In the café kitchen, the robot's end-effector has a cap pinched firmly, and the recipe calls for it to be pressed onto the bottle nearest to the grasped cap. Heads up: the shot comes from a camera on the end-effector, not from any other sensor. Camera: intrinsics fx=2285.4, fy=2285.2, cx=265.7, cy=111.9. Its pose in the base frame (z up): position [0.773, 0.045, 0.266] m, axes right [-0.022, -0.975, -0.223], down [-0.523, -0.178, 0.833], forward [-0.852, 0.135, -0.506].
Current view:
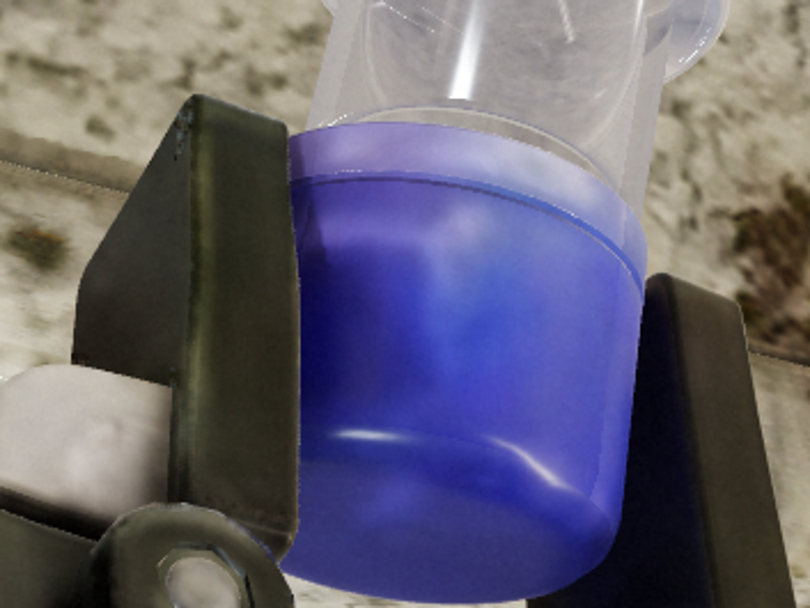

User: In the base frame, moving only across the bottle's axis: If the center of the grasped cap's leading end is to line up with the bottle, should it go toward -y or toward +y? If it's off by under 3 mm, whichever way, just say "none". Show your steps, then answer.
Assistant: Move to the right ≈ 1.9 mm, along [-0.06, -1.00, 0.00]
Move away from the viewer ≈ 0.3 mm, along [-1.00, 0.06, 0.00]
y: 1.9 × -1.0 + 0.3 × 0.06 = -1.9 mm
Answer: none
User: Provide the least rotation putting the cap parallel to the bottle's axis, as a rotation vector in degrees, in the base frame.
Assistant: [-4, 0, 0]
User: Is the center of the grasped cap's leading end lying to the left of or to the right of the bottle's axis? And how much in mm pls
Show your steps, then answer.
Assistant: Leading end at x=433, y=231, bottle at x=467, y=192
Gap along the axis ≈ 3.9 mm
Pushed straight on, it lands at x=443, y=185
Its miss has a component of 25.7 px to the left
Scale that way ≈ 13.78 px/mm
Offset = 25.7 / 13.78 = 1.9 mm
Answer: left, 1.9 mm
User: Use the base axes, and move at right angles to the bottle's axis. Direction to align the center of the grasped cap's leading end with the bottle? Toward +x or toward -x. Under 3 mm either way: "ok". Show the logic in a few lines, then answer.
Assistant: Move to the right ≈ 1.9 mm, along [-0.06, -1.00, 0.00]
Move away from the viewer ≈ 0.3 mm, along [-1.00, 0.06, 0.00]
x: 1.9 × -0.06 + 0.3 × -1.0 = -0.4 mm
Answer: ok
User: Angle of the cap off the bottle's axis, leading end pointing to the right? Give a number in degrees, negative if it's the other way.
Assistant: -4
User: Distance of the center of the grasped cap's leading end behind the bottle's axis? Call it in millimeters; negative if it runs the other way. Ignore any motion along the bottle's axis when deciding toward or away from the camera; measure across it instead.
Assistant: -0.3
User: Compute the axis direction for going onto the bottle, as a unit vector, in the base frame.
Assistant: [0.00, 0.00, -1.00]
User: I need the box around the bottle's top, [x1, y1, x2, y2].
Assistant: [298, 96, 640, 278]
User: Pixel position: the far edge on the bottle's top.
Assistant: x=450, y=271
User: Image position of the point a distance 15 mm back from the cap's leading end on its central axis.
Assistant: x=406, y=422
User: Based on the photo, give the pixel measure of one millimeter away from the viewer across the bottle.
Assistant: 6.8
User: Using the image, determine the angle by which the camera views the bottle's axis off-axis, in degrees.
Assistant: 60 degrees
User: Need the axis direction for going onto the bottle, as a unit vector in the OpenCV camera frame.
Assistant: [0.22, -0.83, 0.51]
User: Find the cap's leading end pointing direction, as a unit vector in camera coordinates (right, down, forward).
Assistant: [0.16, -0.85, 0.51]
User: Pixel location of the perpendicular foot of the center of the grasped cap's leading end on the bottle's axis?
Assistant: x=458, y=238
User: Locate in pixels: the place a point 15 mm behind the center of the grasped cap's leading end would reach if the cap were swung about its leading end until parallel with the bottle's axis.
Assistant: x=392, y=419
